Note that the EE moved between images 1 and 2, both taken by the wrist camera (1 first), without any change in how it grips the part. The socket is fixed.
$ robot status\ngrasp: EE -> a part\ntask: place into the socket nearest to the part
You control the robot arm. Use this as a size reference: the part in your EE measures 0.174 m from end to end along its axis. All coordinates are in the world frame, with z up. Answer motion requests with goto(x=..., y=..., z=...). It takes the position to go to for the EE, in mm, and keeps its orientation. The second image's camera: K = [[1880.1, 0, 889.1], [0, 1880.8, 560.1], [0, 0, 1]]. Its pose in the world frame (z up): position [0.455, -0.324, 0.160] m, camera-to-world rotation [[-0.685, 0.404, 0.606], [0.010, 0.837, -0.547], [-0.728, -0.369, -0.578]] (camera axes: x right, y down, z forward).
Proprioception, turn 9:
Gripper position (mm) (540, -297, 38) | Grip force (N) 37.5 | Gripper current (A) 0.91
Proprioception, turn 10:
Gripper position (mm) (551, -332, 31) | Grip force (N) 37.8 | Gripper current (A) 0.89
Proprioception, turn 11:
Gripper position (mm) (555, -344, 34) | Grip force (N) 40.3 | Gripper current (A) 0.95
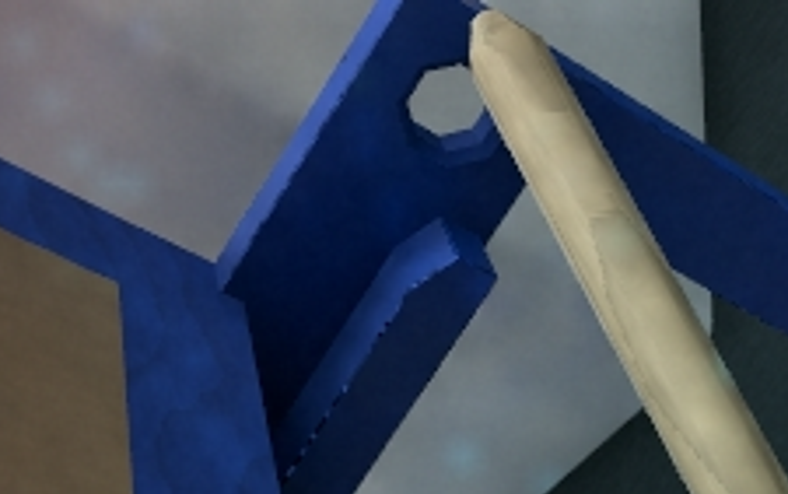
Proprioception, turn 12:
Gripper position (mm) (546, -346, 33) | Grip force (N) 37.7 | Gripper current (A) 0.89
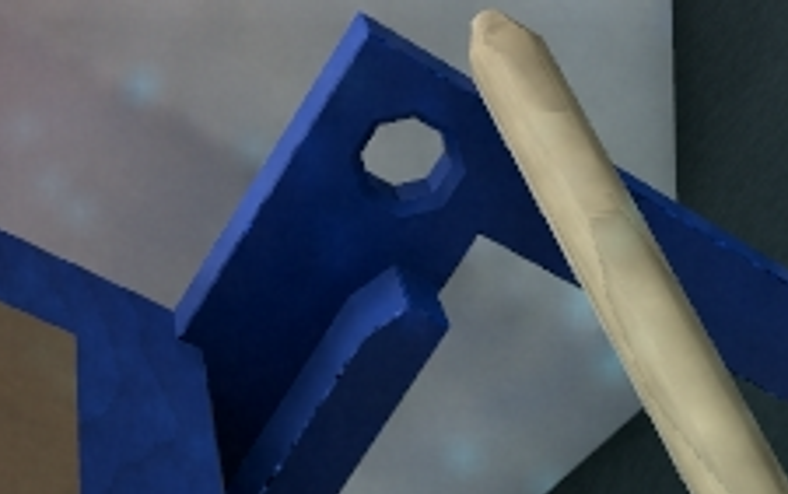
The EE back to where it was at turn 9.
goto(x=540, y=-297, z=38)
